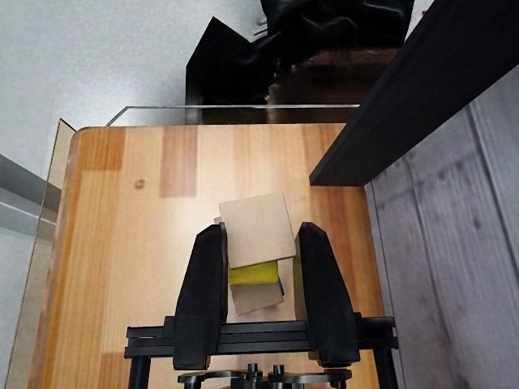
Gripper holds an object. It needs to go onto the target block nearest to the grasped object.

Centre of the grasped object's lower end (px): [255, 233]
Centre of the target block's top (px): [249, 254]
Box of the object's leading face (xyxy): [220, 199, 292, 270]
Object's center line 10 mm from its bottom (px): [257, 230]
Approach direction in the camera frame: [-0.06, 0.30, 0.95]

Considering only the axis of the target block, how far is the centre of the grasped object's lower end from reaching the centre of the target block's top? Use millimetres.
Can't tell exactly from nearly end-on: about 6 to 23 mm. A side view would settle it.
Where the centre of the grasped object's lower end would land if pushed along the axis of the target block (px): [254, 238]
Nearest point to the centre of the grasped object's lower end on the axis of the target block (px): [250, 251]
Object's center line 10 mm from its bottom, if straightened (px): [257, 229]

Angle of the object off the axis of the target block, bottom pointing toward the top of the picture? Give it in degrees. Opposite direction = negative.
2

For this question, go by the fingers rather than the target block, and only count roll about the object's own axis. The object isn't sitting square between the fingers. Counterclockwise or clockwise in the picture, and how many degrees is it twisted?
Counterclockwise, 11°

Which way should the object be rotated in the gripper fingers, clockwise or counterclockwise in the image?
Clockwise

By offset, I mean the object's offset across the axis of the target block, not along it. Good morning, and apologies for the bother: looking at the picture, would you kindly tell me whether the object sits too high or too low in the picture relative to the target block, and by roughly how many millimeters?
Too high, by 8.4 mm

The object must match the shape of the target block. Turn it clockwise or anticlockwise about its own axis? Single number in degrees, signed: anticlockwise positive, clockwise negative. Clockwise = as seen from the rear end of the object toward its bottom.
-11

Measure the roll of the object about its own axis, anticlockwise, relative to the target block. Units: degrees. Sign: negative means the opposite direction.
11
